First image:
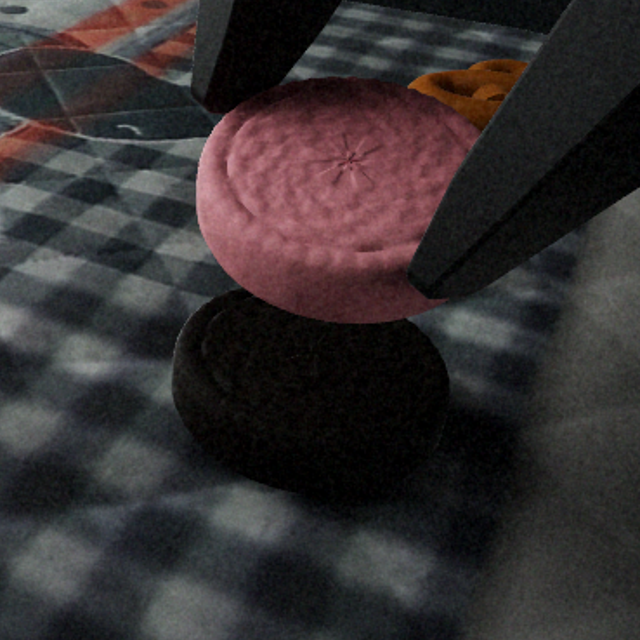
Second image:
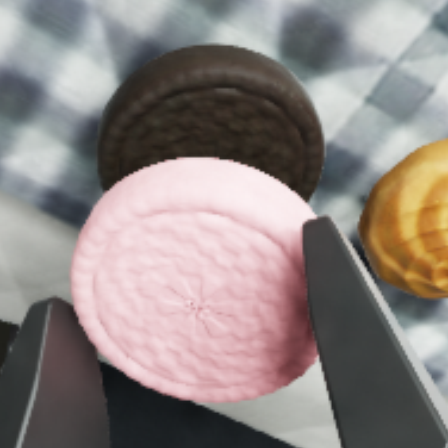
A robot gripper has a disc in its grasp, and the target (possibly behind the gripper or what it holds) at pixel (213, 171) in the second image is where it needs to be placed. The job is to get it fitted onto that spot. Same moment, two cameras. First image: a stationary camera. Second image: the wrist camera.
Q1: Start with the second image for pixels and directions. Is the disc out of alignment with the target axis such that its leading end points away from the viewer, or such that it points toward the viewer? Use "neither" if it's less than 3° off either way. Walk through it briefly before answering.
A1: Leading end at (208, 267)
10 mm back along its center line: (197, 307)
If it were straight, that would be at (214, 314)
The difference has a component of 7.1 px toward the viewer
At about 4.9 px/mm, that's 7.1 / 4.9 = 1.4 mm
Its back end leans asin(1.4 / 10) = 8° that way, so its leading end points away from the viewer
Answer: Away
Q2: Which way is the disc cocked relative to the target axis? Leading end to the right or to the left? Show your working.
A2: Leading end at (208, 267)
10 mm back along its center line: (197, 307)
If it were straight, that would be at (214, 314)
The difference has a component of 15.7 px to the left
At about 6.96 px/mm, that's 15.7 / 6.96 = 2.3 mm
Its back end leans asin(2.3 / 10) = 13° that way, so its leading end points to the right
Answer: Right
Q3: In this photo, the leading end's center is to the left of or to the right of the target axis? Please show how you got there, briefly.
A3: Leading end at (208, 267), target at (213, 171)
Gap along the axis ≈ 25.3 mm
Pushed straight on, it lands at (196, 171)
Its miss has a component of 16.6 px to the left
Scale that way ≈ 5.56 px/mm
Offset = 16.6 / 5.56 = 3.0 mm
Answer: Left
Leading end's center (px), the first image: (341, 216)
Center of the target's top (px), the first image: (311, 350)
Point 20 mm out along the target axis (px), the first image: (330, 237)
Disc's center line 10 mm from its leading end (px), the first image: (349, 161)
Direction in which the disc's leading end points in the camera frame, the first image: [0.07, 0.70, 0.71]
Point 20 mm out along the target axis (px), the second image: (224, 244)
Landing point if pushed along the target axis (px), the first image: (316, 362)
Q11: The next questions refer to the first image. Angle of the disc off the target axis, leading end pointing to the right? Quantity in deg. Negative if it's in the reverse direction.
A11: 1
